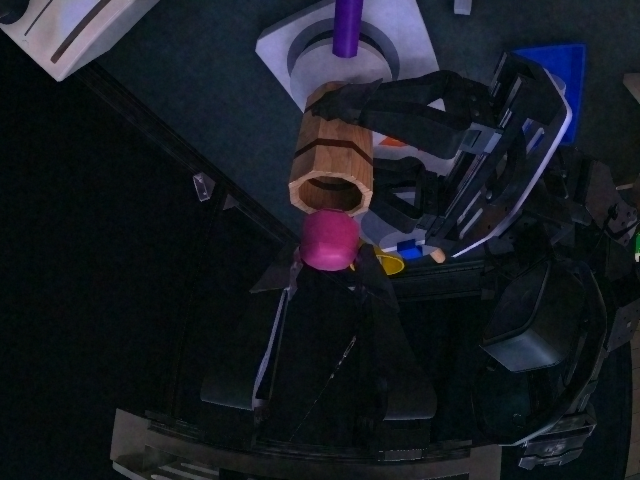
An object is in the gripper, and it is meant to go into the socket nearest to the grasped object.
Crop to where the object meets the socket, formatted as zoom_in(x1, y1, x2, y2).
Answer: zoom_in(260, 150, 390, 280)
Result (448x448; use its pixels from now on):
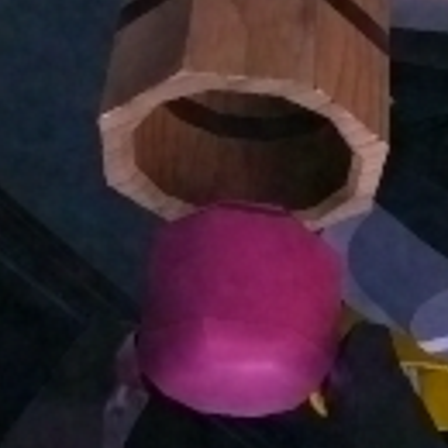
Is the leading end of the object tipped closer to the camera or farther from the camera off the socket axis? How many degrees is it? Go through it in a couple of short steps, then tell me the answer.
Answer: If it were straight, the object would be seen about 59° from end-on
It's seen about 60° from end-on
Its back end leans 60 - 59 = 1° farther from the camera, so its leading end points closer to the camera
Answer: Closer, 1°
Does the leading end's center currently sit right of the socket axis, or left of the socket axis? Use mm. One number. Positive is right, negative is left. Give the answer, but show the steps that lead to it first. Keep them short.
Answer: Leading end at (245, 234), socket at (240, 166)
Gap along the axis ≈ 10.3 mm
Pushed straight in, it lands at (251, 176)
Its miss has a component of 12.2 px right
Scale that way ≈ 6.61 px/mm
Offset = 12.2 / 6.61 = 1.8 mm
Answer: 1.8
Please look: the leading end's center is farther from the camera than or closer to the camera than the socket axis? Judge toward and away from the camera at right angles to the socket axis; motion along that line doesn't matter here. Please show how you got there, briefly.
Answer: Leading end at (245, 234), socket at (240, 166)
Gap along the axis ≈ 10.3 mm
Pushed straight in, it lands at (251, 176)
Its miss has a component of 9.0 px farther from the camera
Scale that way ≈ 3.72 px/mm
Offset = 9.0 / 3.72 = 2.4 mm
Answer: Farther
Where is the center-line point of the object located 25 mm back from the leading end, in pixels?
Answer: (231, 392)
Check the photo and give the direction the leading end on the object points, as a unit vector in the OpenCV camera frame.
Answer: [0.10, -0.90, 0.43]
